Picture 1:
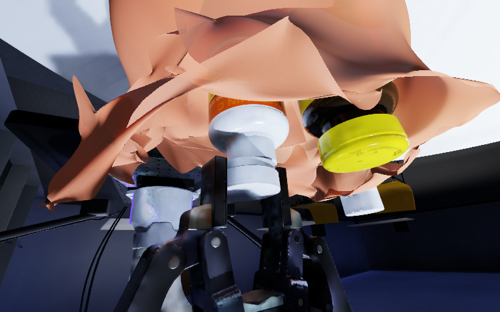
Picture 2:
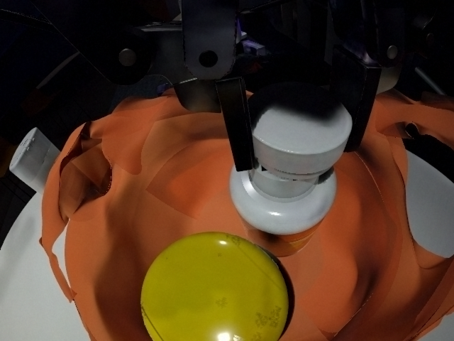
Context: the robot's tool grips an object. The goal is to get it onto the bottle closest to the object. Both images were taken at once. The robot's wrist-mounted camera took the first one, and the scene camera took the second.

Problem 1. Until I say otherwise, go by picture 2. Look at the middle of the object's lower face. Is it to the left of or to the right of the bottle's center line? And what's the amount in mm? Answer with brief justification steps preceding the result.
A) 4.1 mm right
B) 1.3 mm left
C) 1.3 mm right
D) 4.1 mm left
Leading end at (295, 141), bottle at (284, 147)
Gap along the axis ≈ 1.7 mm
Pushed straight on, it lands at (294, 144)
Its miss has a component of 9.8 px to the right
Scale that way ≈ 2.4 px/mm
Offset = 9.8 / 2.4 = 4.1 mm
=> A

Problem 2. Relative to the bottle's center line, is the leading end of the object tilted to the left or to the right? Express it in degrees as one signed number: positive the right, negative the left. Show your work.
Leading end at (295, 141)
10 mm back along its center line: (297, 123)
If it were straight, that would be at (296, 123)
The difference has a component of 0.6 px to the right
At about 2.65 px/mm, that's 0.6 / 2.65 = 0.2 mm
Its back end leans asin(0.2 / 10) = 1° that way, so its leading end points to the left
=> -1

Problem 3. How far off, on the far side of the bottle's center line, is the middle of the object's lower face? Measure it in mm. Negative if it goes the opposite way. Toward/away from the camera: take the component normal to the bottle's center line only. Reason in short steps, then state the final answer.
Picture 2: leading end at (295, 141), bottle at (284, 147)
Picture 1: leading end at (246, 168), bottle at (252, 166)
Let g be the gap along the axis, d the offset away from picture 2's camera, and s the offset to the right in picture 2
s ≈ 4.1 mm
In picture 2 it looks 2.7 mm out along the axis: 0.65 g + 0.76 d - 0.03 s = 2.7
In picture 1 it looks 0.8 mm out along the axis: 0.93 g + 0.21 d - 0.29 s = 0.8
Solving: g = 1.6 mm, d = 2.3 mm
=> 2.3
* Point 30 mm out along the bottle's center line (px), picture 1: (257, 213)
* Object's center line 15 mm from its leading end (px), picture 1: (247, 191)
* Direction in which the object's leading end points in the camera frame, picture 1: [-0.08, -0.90, 0.42]
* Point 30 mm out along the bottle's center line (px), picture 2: (285, 83)
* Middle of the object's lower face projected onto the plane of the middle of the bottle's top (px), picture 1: (246, 166)

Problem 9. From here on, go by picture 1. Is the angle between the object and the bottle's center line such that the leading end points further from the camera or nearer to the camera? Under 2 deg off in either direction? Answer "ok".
ok

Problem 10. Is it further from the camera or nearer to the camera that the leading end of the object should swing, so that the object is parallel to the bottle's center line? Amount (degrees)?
Nearer, 1 deg

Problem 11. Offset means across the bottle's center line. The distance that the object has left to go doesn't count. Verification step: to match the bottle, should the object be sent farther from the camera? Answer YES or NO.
YES

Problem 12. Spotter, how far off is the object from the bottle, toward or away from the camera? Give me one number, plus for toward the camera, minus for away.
+1.9 mm
